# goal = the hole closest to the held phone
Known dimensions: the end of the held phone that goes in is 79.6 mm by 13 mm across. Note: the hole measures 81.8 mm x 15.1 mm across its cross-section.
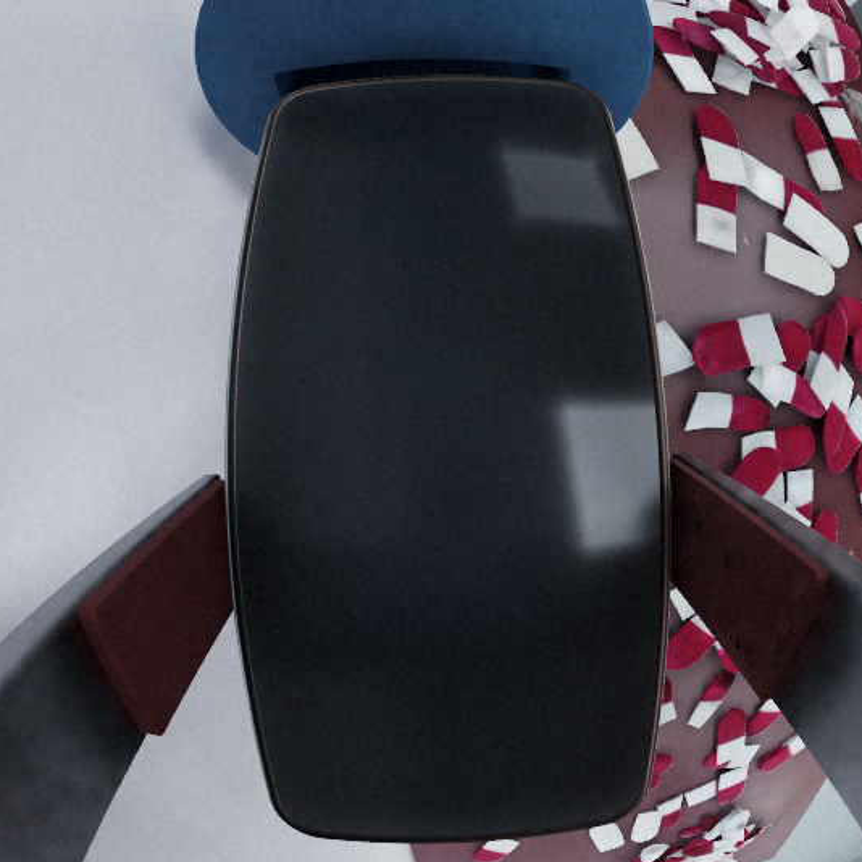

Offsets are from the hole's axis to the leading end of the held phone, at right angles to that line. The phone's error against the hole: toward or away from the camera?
Toward

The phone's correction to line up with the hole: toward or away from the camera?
Away

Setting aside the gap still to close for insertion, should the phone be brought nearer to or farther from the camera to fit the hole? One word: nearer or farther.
farther

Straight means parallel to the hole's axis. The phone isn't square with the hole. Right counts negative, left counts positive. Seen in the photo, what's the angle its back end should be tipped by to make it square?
1.7°

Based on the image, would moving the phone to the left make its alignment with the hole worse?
No
